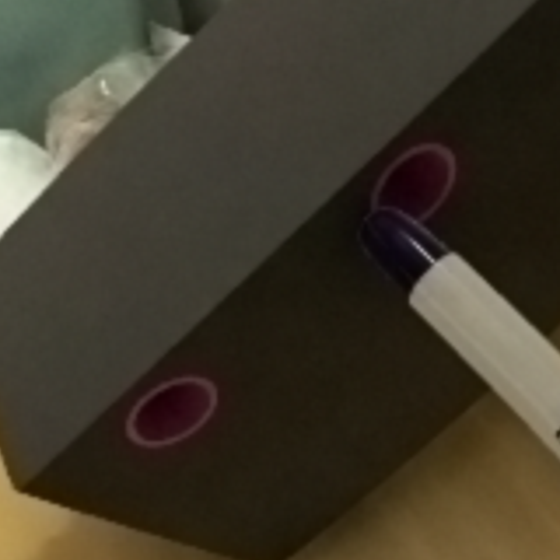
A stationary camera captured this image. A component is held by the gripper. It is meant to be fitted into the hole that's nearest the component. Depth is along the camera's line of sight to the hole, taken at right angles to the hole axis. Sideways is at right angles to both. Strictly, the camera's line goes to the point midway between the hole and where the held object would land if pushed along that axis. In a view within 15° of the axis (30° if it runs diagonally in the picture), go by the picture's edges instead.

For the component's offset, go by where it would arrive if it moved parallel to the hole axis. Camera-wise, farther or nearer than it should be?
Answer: Nearer
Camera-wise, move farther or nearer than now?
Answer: Farther
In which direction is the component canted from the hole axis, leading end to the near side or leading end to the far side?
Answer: Near side
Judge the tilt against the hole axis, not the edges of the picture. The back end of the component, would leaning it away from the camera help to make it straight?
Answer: No
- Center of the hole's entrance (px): (414, 188)
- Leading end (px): (370, 219)
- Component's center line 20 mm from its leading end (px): (458, 304)
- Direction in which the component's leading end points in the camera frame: [-0.55, -0.69, 0.47]
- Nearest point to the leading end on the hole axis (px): (420, 194)
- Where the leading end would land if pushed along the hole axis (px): (364, 212)
